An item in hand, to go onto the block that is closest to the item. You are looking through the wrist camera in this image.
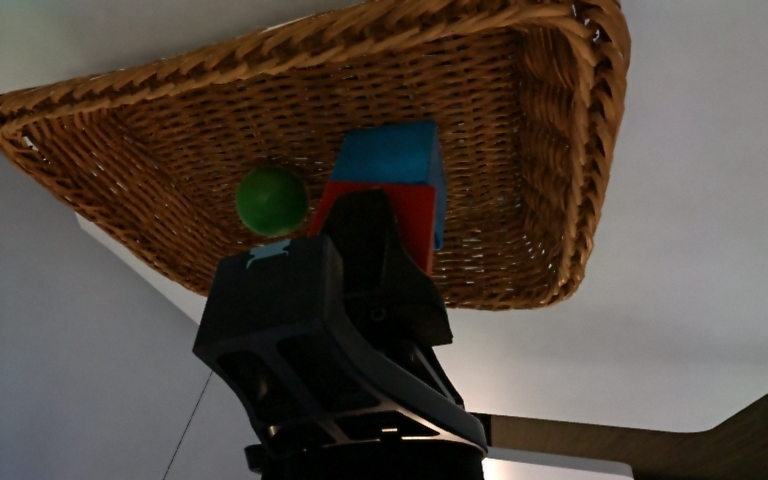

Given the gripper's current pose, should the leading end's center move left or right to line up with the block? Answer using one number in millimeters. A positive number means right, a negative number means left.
+1

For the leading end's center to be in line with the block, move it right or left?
right

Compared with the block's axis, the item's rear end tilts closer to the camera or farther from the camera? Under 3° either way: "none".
none

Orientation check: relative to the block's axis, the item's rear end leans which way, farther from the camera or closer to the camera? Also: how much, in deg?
0.3° closer

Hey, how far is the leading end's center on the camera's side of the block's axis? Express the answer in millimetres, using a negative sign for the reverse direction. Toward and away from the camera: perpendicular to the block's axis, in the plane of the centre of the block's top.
+3

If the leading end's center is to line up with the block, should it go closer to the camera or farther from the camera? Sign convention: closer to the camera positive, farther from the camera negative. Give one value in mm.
-3

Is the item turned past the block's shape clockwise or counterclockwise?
clockwise
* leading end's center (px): [384, 219]
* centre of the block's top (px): [386, 221]
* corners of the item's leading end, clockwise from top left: [328, 179], [436, 184], [433, 253], [344, 246]
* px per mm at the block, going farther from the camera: 1.3
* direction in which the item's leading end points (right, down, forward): [0.16, -0.76, 0.63]
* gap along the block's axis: 1 mm
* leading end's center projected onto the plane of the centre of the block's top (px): [385, 217]
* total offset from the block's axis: 3 mm
